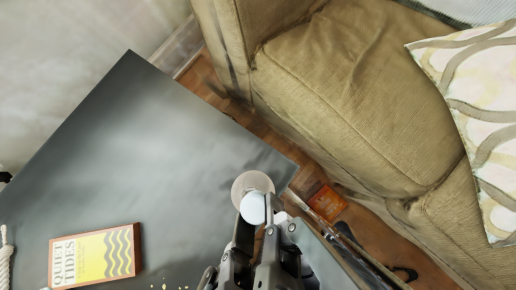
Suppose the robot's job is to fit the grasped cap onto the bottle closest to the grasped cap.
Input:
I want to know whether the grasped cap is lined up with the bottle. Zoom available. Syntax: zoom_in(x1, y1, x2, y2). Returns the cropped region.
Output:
zoom_in(200, 150, 300, 250)
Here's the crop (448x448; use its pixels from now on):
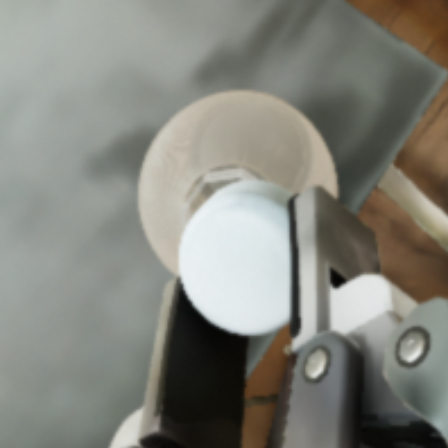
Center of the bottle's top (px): [228, 222]
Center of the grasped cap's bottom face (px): [256, 245]
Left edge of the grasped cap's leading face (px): [192, 241]
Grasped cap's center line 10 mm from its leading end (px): [247, 260]
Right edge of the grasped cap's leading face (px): [321, 249]
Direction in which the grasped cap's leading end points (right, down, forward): [0.18, 0.04, 0.98]
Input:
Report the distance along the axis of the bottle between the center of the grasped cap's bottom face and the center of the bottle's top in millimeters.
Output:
Hard to tell when looking along the axis: roughly 4 to 24 mm. A side view would settle it.
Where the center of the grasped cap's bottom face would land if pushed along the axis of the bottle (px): [257, 235]
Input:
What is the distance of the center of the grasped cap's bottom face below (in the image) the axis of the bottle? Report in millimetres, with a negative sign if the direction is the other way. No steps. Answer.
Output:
3.1
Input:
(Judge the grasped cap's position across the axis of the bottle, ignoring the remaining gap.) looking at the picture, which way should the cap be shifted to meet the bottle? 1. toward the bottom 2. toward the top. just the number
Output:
2
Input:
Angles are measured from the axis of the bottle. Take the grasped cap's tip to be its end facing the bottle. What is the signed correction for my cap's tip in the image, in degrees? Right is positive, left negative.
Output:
-9°
